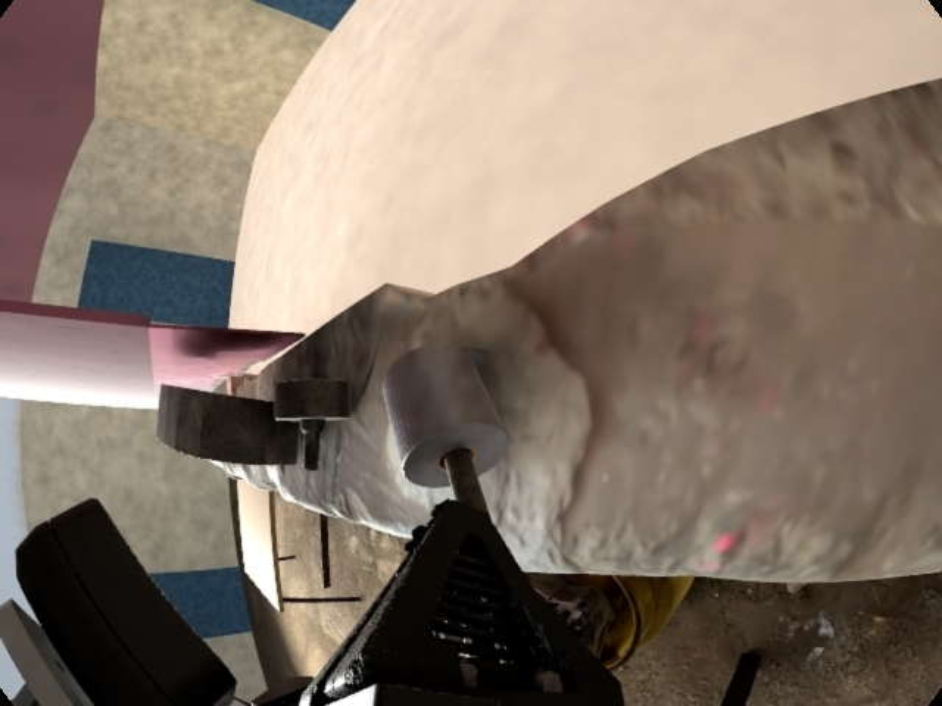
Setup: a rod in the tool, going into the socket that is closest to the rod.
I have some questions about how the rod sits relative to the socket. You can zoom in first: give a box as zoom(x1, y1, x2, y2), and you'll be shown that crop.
zoom(360, 380, 510, 530)
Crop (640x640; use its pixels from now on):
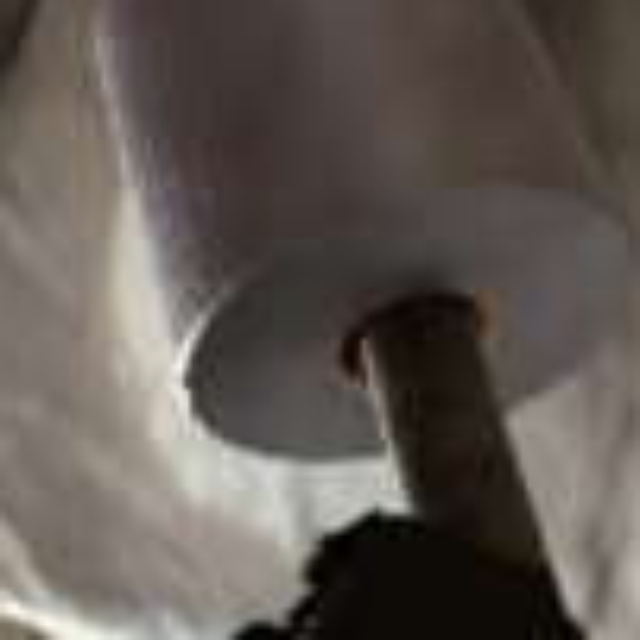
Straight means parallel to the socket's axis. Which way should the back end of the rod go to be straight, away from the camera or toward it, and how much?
Away from the camera, 8 degrees.
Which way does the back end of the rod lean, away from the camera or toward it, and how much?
Toward the camera, 8 degrees.
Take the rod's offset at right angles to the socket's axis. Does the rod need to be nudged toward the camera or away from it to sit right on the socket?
Away from it
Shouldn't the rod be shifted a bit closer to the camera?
No
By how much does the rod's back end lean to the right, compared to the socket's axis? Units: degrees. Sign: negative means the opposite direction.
-3
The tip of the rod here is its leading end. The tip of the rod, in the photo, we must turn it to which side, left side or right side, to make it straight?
left
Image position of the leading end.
(417, 335)
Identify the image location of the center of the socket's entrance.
(414, 340)
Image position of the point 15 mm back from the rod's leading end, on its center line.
(453, 459)
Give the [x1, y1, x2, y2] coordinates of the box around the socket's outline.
[339, 294, 488, 382]
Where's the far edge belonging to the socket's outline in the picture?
(427, 375)
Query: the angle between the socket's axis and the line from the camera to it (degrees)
59
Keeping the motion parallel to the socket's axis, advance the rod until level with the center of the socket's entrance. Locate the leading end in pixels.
(406, 304)
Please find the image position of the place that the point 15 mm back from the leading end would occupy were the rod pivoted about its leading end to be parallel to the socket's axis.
(466, 467)
